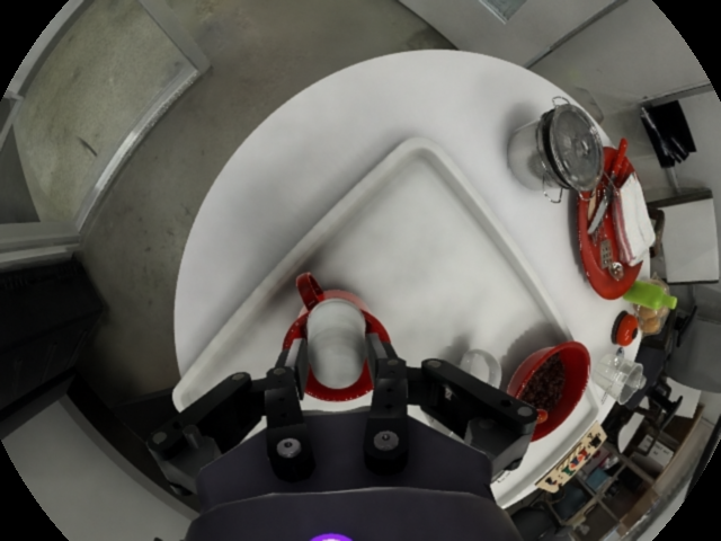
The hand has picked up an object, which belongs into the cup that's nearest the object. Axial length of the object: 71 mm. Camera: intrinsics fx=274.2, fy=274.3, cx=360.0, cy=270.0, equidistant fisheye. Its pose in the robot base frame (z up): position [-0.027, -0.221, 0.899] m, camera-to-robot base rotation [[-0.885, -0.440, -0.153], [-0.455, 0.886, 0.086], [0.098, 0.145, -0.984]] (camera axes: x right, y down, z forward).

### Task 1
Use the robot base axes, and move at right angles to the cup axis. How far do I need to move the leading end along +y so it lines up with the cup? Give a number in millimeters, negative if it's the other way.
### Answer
26.1
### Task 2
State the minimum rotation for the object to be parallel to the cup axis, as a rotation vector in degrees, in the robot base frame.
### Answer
[0, 0, 0]
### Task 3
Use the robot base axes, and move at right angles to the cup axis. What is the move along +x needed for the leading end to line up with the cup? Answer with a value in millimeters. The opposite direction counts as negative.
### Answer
-13.8
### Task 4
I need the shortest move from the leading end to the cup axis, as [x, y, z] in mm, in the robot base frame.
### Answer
[-13.8, 26.1, 0.0]
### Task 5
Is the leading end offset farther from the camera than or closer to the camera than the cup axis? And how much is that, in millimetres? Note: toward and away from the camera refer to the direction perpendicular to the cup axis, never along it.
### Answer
closer, 29.6 mm
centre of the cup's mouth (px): (337, 358)
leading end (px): (336, 325)
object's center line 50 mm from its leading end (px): (336, 353)
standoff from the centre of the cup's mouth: 1.8 mm
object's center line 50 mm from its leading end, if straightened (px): (337, 353)
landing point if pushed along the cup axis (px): (336, 325)
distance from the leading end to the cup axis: 29.6 mm
